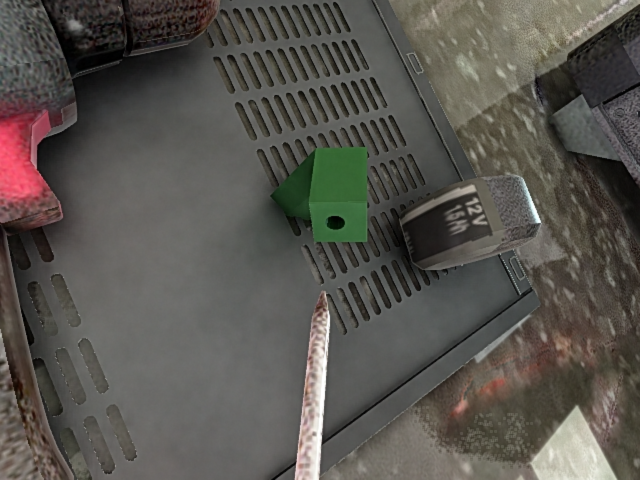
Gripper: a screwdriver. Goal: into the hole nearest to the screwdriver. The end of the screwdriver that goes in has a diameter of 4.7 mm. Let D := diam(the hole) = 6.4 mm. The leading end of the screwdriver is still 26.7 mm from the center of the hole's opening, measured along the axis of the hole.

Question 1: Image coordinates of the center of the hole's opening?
(335, 222)
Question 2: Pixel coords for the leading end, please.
(323, 291)
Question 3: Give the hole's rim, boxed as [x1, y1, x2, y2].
[325, 215, 344, 229]
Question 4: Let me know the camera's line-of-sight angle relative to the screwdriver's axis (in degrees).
49°
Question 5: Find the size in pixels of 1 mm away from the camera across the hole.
2.1
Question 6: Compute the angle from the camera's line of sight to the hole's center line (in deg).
46°
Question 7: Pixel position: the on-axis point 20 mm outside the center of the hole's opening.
(331, 272)
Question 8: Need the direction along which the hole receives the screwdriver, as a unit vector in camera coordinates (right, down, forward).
[0.07, -0.75, 0.66]
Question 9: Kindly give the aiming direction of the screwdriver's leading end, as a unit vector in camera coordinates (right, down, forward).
[0.08, -0.67, 0.74]
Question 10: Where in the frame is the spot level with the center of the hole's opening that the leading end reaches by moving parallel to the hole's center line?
(329, 223)
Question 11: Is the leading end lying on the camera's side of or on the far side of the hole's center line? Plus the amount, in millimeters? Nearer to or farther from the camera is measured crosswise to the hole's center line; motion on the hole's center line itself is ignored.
0 mm
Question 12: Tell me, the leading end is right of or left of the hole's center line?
left
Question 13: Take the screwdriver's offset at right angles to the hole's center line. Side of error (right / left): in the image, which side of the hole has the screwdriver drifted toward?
Left
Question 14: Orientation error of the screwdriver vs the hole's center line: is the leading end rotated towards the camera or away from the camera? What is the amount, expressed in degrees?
away, 7°
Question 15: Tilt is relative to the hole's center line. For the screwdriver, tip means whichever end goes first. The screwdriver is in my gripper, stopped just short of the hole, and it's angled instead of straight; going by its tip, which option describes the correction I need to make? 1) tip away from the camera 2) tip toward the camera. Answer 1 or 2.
2
